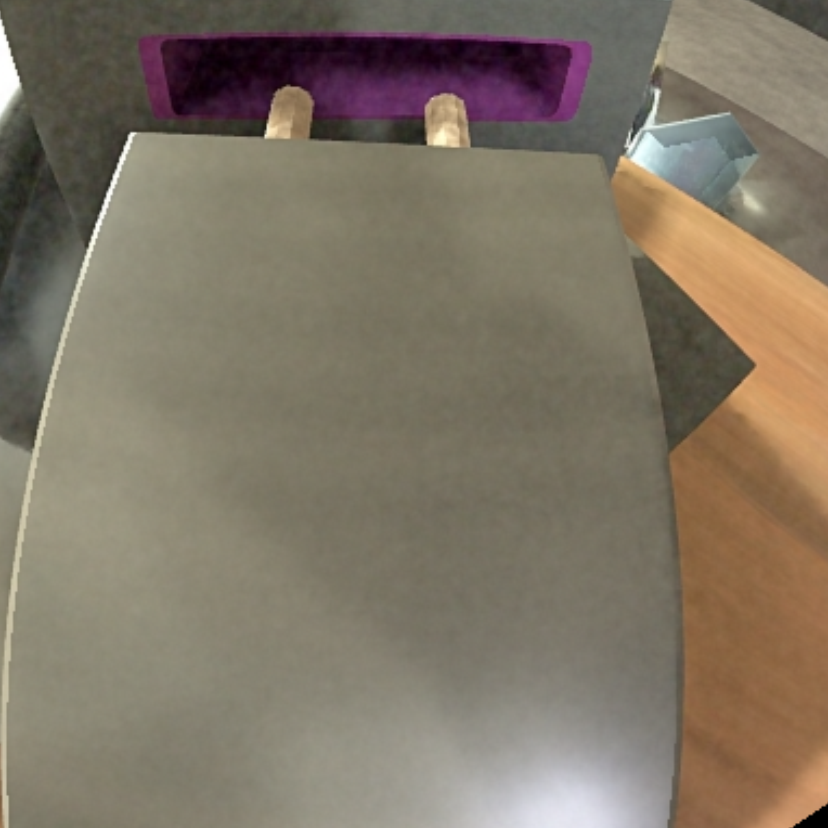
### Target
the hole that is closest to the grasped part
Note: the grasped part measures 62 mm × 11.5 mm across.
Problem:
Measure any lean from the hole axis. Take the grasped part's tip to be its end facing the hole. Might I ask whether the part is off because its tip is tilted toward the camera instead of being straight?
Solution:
Yes
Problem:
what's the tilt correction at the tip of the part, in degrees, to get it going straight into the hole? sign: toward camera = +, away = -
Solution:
-10.8°
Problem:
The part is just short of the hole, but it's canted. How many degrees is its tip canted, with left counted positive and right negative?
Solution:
-4.3°
